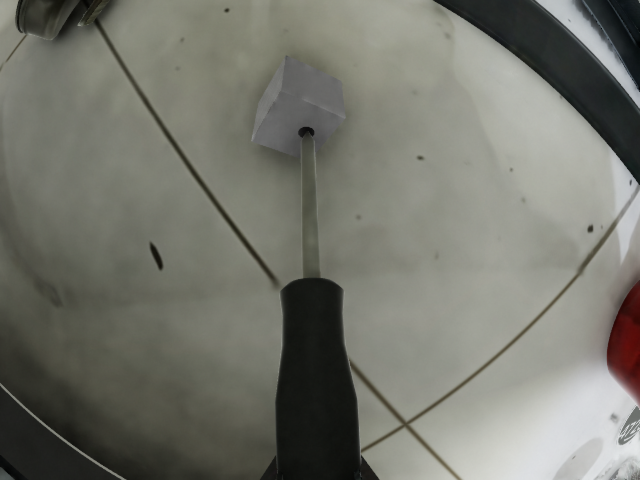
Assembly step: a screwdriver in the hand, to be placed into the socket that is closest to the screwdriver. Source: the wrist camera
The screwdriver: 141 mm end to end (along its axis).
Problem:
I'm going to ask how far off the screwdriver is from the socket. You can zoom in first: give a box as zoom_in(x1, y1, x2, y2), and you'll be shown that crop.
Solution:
zoom_in(260, 90, 370, 200)
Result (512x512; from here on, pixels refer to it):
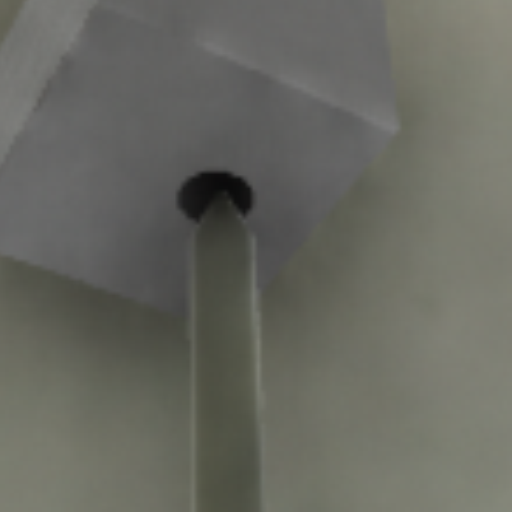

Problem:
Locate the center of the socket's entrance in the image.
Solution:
[215, 198]

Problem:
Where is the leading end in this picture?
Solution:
[221, 196]

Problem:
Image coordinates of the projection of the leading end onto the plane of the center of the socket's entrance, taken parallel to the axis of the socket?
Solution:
[221, 182]

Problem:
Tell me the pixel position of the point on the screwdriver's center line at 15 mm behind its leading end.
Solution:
[224, 325]

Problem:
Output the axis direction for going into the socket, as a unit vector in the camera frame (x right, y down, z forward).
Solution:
[-0.02, -0.88, 0.48]

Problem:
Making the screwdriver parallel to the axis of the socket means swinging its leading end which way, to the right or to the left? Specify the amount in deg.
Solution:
1° right

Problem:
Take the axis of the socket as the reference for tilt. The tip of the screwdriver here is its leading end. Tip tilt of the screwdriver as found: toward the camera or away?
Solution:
As found, the tip is tilted 2° away from the camera.

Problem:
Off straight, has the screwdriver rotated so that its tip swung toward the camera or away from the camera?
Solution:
Away from the camera

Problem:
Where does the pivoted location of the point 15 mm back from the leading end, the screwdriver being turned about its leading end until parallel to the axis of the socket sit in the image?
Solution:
[219, 331]

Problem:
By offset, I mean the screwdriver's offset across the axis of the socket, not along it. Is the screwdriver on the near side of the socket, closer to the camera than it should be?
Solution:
Yes

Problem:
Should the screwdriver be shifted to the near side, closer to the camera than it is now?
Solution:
No

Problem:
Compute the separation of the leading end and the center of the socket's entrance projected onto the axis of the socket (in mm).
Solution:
2
